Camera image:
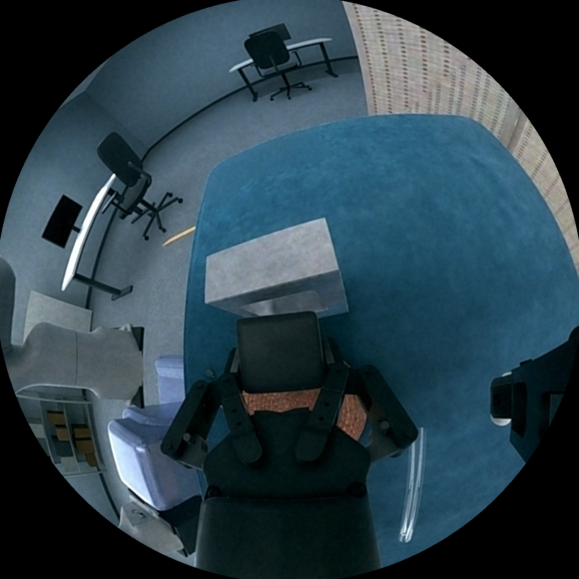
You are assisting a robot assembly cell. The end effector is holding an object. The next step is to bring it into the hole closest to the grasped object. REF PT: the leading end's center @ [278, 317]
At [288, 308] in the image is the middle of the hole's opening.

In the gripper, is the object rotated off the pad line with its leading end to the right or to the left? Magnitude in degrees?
Left, 1°
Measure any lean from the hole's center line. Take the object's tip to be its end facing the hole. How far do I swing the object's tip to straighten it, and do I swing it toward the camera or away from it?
6°, away from the camera
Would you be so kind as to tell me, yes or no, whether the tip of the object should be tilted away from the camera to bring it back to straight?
Yes
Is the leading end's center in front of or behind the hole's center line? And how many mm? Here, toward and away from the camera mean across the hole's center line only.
Unclear from this view: probably between 9 mm in front and 5 mm behind. I'd look again from closer, or from another side.
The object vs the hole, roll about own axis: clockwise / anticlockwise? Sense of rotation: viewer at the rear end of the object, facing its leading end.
Clockwise
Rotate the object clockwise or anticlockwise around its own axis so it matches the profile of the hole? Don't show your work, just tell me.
Anticlockwise
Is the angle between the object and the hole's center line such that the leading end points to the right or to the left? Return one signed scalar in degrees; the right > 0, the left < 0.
-1
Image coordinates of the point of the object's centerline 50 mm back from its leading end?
[286, 377]
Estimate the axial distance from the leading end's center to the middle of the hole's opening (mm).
6 mm
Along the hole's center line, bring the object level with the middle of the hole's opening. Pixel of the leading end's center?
[278, 310]
